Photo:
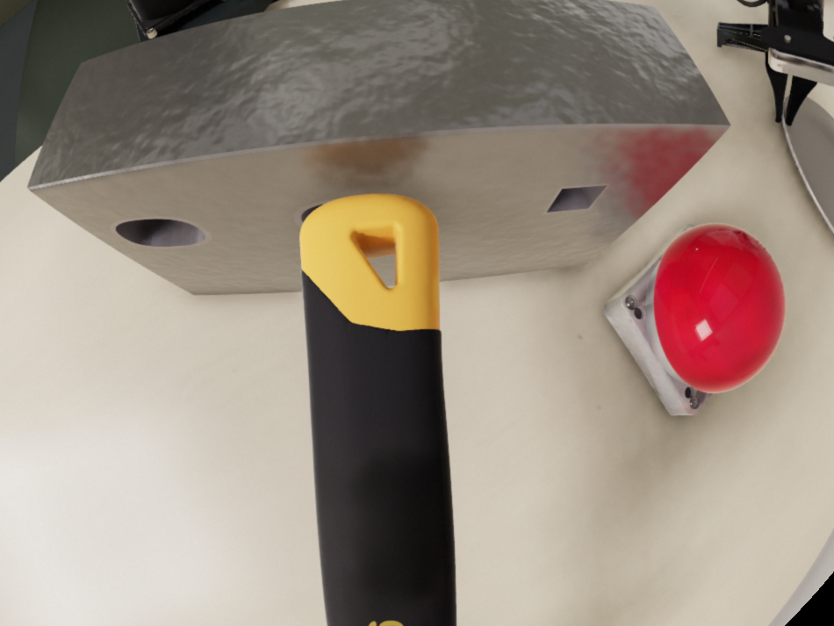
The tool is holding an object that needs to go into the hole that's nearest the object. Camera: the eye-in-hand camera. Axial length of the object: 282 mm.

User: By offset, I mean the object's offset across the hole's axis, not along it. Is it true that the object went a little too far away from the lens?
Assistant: No

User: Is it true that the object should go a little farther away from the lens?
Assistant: Yes

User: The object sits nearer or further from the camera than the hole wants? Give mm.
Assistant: Nearer, 20.8 mm.

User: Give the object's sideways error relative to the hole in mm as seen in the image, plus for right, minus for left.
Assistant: +2.8 mm

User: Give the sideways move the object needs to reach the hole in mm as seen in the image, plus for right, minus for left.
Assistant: -2.8 mm

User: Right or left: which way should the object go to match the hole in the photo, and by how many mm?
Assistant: Left, 2.8 mm
